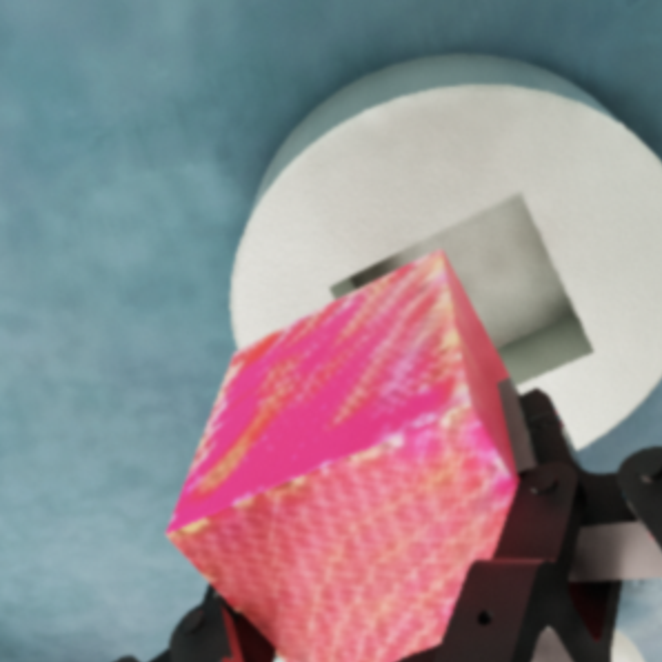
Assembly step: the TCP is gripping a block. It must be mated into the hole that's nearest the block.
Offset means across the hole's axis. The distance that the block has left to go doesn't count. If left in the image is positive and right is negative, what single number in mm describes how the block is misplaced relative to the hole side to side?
+27.6 mm

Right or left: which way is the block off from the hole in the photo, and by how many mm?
Left, 27.6 mm

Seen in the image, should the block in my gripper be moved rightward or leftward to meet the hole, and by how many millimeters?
Rightward, 27.6 mm

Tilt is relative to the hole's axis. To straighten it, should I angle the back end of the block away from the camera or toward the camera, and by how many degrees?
Away from the camera, 5.2 degrees

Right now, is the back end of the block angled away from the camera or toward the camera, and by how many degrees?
Toward the camera, 5.2 degrees

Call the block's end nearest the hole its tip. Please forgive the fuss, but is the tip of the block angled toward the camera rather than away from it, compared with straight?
No
